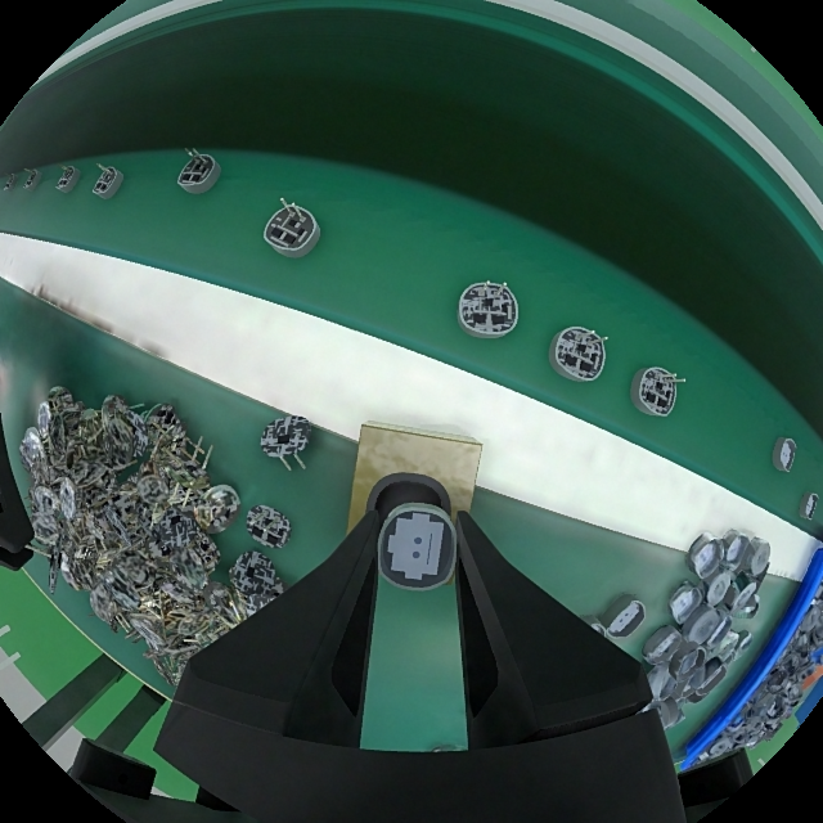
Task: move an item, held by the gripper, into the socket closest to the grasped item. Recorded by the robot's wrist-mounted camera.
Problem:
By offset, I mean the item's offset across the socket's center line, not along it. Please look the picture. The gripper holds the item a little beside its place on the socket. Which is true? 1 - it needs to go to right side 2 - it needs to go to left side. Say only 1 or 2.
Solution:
2
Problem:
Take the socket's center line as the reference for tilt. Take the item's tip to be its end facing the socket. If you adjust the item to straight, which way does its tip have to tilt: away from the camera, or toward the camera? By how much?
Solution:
Toward the camera, 8 degrees
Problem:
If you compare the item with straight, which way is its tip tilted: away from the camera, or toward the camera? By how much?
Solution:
Away from the camera, 8 degrees
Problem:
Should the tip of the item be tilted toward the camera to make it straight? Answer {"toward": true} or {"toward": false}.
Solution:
{"toward": true}
